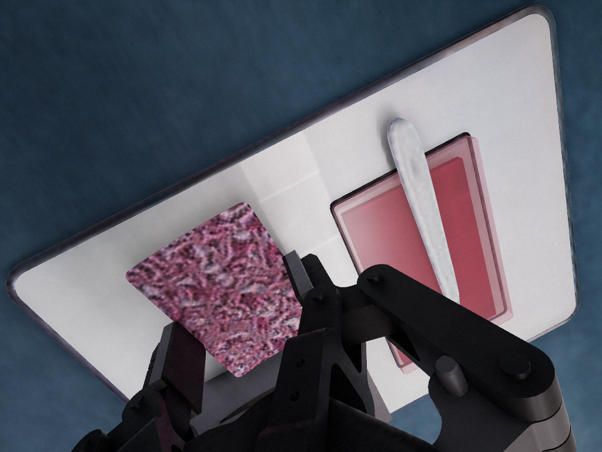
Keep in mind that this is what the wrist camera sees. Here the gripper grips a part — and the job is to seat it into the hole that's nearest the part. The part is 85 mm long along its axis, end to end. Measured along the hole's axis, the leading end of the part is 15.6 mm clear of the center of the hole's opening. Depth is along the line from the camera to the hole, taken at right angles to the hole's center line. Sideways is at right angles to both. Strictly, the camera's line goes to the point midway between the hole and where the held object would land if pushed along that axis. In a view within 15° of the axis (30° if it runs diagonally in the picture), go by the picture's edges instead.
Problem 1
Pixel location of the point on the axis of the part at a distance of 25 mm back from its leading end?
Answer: [260, 323]

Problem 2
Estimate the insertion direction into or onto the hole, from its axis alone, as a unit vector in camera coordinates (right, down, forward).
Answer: [0.41, 0.80, 0.44]

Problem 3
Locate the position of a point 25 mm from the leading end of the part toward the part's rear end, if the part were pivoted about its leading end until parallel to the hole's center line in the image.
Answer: [261, 317]

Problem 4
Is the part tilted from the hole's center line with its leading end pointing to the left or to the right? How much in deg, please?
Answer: 5.5° right

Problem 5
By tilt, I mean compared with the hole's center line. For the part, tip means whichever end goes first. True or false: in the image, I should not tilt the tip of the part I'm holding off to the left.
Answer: False

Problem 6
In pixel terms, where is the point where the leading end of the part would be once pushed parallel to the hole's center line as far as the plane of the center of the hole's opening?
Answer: [296, 369]

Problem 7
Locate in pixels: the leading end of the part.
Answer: [283, 350]

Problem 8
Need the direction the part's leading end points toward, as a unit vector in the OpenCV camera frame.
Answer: [0.43, 0.71, 0.56]

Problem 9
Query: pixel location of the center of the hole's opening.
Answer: [268, 393]

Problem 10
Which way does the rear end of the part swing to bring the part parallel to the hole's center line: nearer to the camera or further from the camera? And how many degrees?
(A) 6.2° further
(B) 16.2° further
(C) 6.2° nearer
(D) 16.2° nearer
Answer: A
